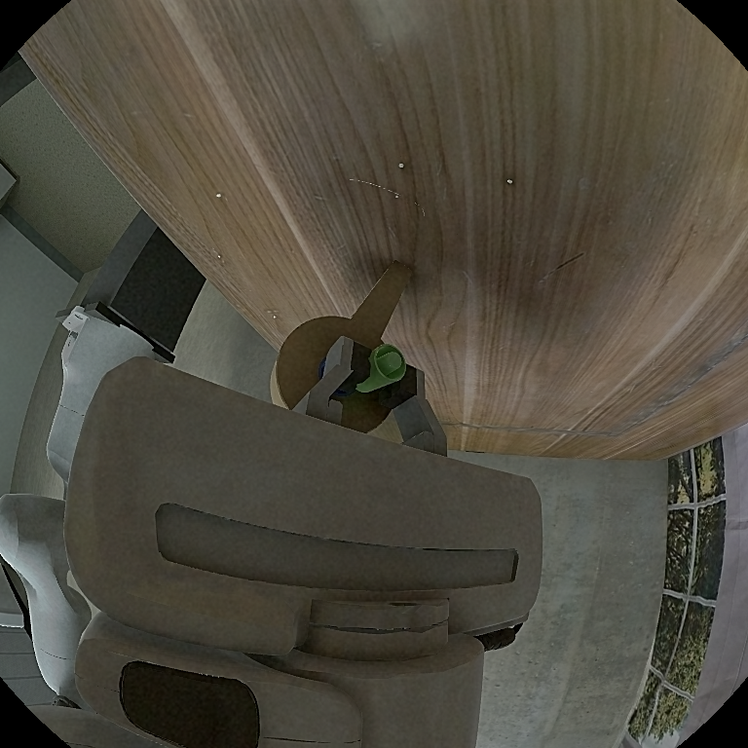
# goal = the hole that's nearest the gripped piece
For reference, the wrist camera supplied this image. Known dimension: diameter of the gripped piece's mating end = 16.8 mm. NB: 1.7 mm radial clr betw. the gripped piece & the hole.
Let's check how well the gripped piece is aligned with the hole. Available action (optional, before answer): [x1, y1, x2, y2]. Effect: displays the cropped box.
[290, 330, 400, 440]
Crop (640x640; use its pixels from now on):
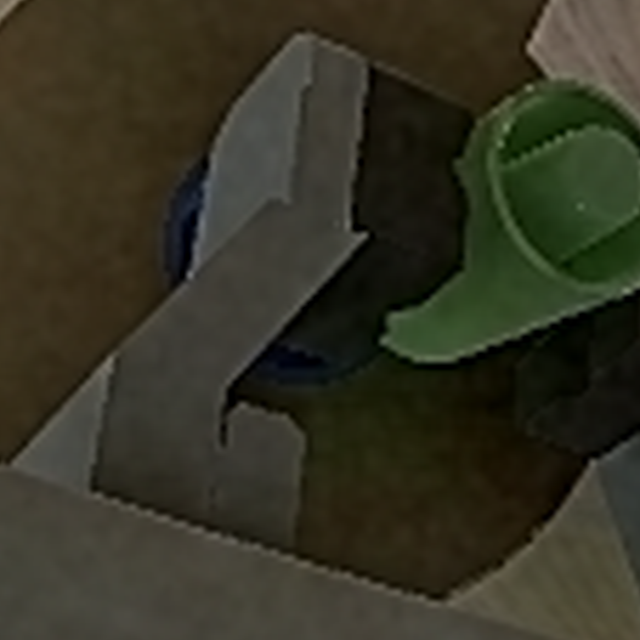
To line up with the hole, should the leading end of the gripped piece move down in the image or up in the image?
Up
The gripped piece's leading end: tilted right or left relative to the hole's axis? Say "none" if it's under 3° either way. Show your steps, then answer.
Leading end at (421, 274)
20 mm back along its center line: (555, 201)
If it were straight, that would be at (516, 202)
The difference has a component of 40.9 px right
At about 12.01 px/mm, that's 40.9 / 12.01 = 3.4 mm
Its tail end leans asin(3.4 / 20) = 10° that way, so its leading end points left
Answer: Left
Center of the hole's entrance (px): (293, 255)
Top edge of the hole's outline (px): (296, 146)
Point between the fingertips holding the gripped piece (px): (503, 159)
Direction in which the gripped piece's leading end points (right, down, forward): [-0.54, 0.29, 0.79]
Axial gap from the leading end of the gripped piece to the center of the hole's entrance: 6.3 mm
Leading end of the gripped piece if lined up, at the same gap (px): (315, 233)
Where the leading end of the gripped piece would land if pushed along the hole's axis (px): (395, 293)
